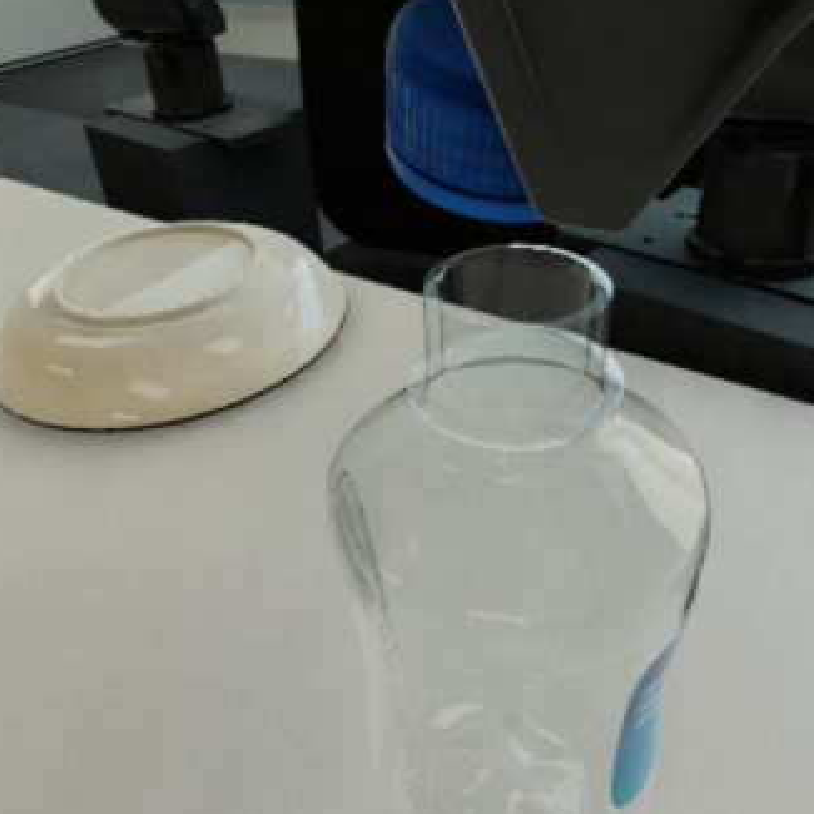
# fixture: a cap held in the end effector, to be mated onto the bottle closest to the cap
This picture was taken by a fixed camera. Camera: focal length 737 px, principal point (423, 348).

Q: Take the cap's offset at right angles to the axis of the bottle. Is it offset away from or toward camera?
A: Away
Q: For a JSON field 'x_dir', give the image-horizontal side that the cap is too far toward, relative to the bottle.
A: left
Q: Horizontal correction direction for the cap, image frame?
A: right
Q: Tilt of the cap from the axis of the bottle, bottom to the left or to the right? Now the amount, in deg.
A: Left, 6 degrees
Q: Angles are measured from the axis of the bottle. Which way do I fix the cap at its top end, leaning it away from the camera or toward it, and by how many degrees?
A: Away from the camera, 16°
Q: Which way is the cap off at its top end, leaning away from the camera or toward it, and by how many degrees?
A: Toward the camera, 16°
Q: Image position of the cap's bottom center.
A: (505, 146)
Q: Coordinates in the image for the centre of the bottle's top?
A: (516, 282)
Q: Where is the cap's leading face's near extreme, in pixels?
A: (500, 222)
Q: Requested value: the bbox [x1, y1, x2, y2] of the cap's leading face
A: [386, 83, 624, 223]
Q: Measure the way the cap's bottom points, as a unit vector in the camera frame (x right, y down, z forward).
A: [-0.02, 0.65, 0.76]
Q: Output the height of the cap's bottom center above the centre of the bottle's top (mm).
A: 18.0 mm
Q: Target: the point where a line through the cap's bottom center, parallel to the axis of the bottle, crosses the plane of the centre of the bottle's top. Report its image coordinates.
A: (504, 265)
